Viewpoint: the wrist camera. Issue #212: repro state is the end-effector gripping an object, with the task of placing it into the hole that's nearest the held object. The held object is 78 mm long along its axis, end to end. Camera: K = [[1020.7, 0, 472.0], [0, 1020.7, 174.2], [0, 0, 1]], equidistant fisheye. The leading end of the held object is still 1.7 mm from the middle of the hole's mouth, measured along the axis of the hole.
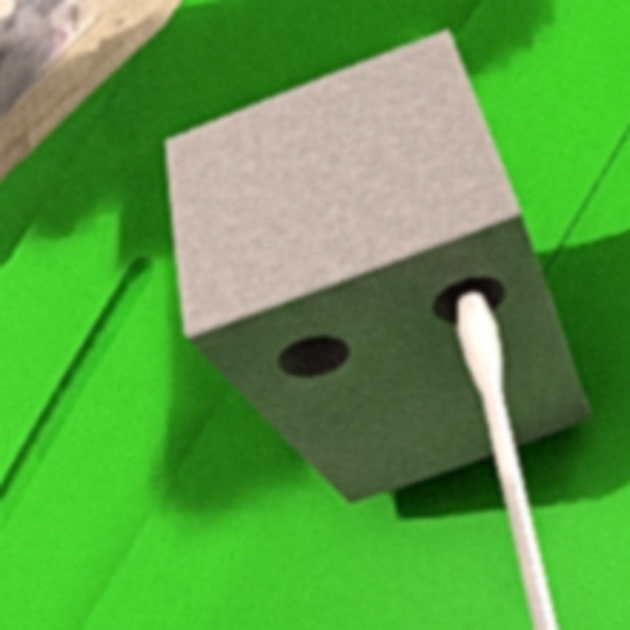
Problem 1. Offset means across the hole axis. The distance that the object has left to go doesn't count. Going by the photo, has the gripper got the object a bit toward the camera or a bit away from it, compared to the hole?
A bit toward the camera, 3.9 mm.
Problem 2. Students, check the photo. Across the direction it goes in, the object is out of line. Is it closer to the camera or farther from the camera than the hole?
Closer
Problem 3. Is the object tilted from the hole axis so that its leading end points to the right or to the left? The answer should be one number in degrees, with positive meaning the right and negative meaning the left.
5
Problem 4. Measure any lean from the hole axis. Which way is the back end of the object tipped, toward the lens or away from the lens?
Toward the lens
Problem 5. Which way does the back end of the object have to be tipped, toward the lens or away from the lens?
Away from the lens
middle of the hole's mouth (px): (469, 300)
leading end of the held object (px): (469, 294)
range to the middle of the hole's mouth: 13.8 cm
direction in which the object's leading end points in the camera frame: [-0.17, -0.69, 0.71]
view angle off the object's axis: 52°
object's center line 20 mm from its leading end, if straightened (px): (513, 424)
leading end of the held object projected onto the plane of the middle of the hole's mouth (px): (466, 284)
